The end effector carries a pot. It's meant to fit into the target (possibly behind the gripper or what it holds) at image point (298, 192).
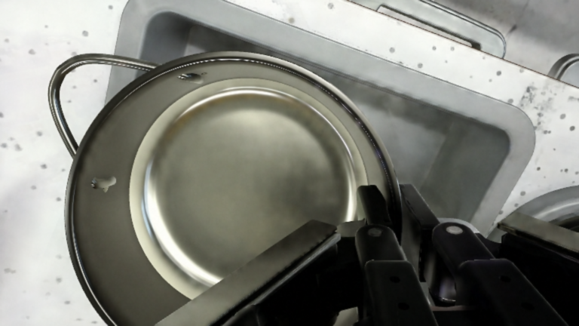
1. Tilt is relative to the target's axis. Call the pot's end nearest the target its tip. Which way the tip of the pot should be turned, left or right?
It should be turned to the left.
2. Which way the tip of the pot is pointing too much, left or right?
It points too much to the right.
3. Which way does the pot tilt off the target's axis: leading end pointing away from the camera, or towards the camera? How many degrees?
away, 13°
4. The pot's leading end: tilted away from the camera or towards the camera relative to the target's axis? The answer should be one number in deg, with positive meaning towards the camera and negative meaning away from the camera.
-13
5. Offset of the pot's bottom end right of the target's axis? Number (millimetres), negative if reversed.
-26
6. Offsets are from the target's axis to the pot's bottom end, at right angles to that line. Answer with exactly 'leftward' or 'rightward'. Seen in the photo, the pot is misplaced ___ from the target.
leftward
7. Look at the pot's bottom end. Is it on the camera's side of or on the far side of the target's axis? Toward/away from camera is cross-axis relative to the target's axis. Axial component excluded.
camera's side
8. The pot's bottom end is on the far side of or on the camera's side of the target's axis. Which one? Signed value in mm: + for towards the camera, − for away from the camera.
16
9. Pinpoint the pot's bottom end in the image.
(252, 194)
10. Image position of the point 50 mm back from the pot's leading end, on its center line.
(236, 219)
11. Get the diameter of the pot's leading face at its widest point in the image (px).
197 px
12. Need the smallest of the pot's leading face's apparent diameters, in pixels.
191 px
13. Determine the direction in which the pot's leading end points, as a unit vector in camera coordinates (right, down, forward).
[0.04, -0.12, 0.99]
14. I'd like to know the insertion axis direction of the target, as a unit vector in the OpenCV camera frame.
[0.00, -0.35, 0.94]
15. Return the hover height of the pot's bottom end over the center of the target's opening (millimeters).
40 mm
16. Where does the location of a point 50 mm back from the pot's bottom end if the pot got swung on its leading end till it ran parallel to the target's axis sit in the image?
(242, 245)
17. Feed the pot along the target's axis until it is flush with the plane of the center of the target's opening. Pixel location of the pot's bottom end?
(257, 167)
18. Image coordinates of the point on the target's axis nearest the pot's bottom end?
(300, 223)
